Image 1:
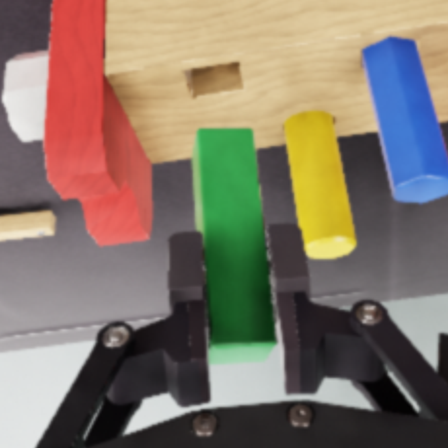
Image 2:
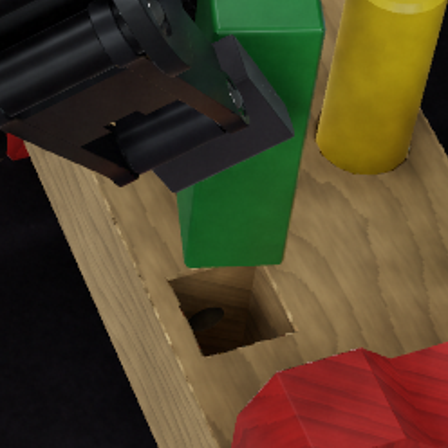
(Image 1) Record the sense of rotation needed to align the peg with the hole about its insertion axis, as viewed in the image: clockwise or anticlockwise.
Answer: anticlockwise
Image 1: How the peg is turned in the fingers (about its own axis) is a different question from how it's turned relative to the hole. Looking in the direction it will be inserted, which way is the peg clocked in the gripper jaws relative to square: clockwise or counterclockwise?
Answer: Clockwise
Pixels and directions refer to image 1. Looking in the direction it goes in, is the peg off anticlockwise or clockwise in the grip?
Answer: clockwise
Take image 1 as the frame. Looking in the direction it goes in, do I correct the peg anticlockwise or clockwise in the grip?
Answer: anticlockwise
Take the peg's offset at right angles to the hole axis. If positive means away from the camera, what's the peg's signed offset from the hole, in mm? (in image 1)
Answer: -2 mm
